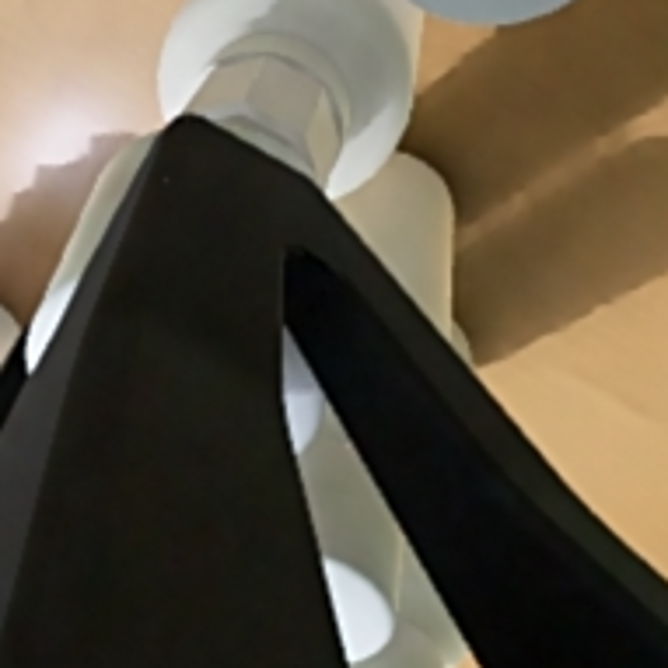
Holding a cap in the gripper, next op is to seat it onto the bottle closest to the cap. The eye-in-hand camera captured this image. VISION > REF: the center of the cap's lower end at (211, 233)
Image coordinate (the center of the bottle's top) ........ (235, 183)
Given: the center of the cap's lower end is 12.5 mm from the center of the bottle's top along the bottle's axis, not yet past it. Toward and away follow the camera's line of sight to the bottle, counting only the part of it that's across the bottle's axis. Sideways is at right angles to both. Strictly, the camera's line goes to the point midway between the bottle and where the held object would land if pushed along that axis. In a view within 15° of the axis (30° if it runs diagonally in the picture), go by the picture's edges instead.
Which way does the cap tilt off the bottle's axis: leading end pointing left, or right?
left
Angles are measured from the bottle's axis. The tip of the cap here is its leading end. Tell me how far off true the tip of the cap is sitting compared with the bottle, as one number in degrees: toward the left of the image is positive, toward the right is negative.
7.1°
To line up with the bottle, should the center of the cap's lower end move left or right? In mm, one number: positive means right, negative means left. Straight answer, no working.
-0.1
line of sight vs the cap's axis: 35.1°
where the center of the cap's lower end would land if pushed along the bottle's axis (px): (238, 179)
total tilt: 7.3°
